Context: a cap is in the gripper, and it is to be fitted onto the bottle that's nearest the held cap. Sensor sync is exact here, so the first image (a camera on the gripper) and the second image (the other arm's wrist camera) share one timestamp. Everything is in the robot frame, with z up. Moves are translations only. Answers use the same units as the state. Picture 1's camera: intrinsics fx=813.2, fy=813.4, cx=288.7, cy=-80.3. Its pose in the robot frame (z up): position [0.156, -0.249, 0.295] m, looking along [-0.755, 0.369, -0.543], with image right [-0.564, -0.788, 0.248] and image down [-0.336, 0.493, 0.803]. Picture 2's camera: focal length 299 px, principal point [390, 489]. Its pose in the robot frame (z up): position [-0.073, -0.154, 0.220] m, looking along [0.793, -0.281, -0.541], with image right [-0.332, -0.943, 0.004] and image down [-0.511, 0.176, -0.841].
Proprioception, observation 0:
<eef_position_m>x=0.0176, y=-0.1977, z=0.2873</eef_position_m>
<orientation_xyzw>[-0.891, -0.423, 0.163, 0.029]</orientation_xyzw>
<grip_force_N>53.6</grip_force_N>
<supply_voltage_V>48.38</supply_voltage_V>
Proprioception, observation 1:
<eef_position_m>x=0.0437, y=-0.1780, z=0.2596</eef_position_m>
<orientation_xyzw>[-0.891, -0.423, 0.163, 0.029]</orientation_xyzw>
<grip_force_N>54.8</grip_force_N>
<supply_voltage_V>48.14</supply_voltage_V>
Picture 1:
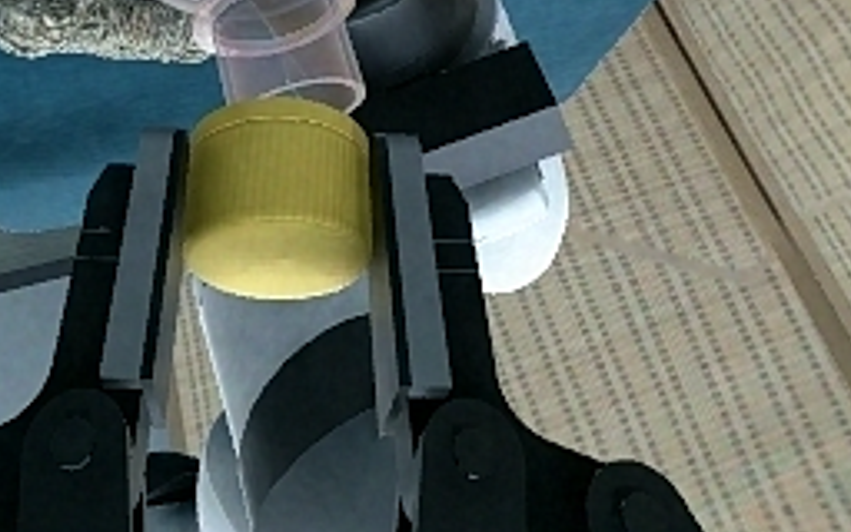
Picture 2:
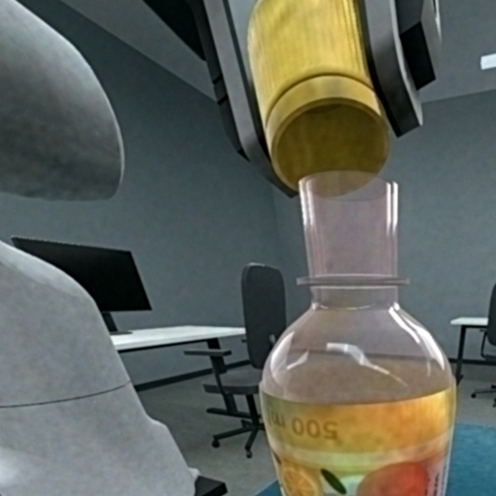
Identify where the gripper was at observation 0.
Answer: x=0.0176, y=-0.1977, z=0.2873
